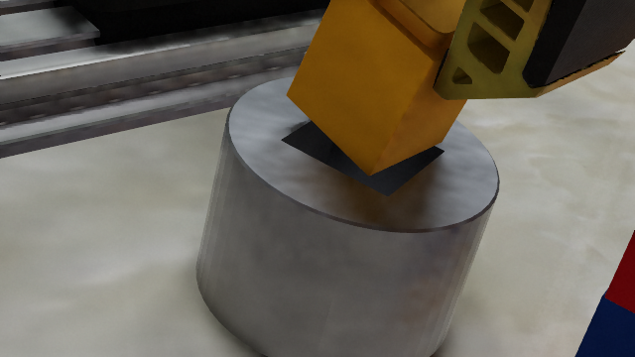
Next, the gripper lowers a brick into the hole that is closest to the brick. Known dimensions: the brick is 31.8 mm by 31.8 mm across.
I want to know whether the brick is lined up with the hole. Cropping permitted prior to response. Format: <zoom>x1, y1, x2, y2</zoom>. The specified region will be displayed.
<zoom>220, 0, 520, 300</zoom>
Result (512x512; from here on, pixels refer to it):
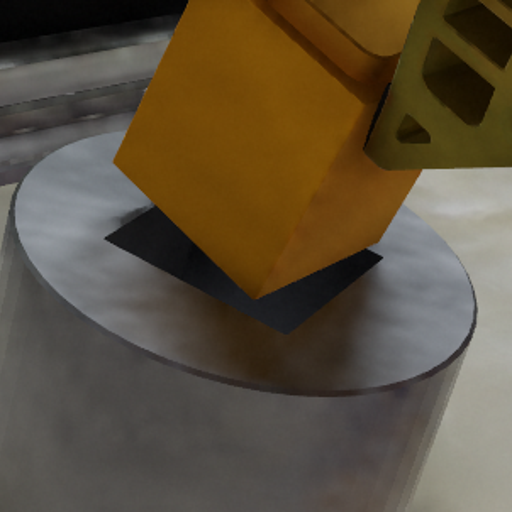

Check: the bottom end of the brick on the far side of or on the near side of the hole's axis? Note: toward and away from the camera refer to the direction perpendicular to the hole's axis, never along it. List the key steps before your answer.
Leading end at (247, 202), hole at (246, 248)
Gap along the axis ≈ 4.6 mm
Pushed straight in, it lands at (240, 227)
Its miss has a component of 18.0 px to the far side
Scale that way ≈ 3.23 px/mm
Offset = 18.0 / 3.23 = 5.6 mm
Final answer: Far side

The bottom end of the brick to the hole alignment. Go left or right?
Right

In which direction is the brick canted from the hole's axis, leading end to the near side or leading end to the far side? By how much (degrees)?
Far side, 7°

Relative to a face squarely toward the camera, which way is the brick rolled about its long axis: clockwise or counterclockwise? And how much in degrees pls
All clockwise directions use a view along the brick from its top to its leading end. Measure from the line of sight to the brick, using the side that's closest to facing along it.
Clockwise, 25°

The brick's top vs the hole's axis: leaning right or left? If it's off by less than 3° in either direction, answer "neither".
Right

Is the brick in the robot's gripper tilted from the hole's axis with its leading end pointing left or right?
Left

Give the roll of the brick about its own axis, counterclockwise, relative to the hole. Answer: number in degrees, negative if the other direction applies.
-10

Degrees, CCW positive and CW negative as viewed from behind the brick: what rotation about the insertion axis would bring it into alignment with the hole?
10°

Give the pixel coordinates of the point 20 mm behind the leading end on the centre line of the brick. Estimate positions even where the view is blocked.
(300, 105)

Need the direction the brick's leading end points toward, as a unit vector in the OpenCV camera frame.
[-0.36, 0.69, 0.63]
